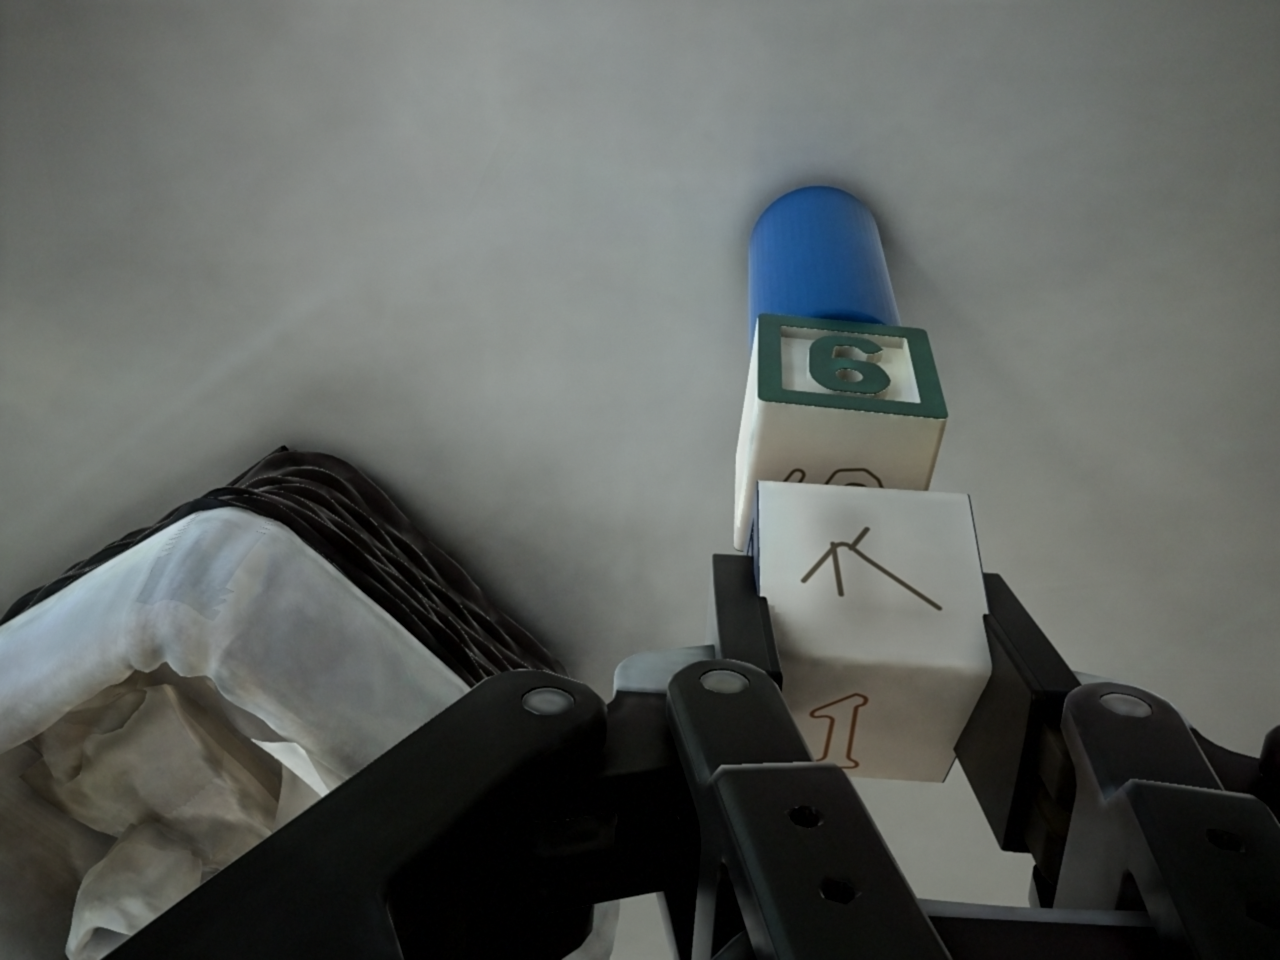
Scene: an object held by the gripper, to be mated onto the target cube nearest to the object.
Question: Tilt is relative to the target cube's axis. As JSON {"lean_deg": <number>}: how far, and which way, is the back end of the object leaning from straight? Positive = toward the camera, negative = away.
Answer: {"lean_deg": -12}

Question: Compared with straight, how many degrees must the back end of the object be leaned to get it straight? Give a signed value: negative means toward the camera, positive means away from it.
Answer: -12°

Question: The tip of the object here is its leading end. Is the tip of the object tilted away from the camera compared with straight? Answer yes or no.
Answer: no

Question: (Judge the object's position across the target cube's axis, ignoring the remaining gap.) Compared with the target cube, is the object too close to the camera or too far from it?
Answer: Too far
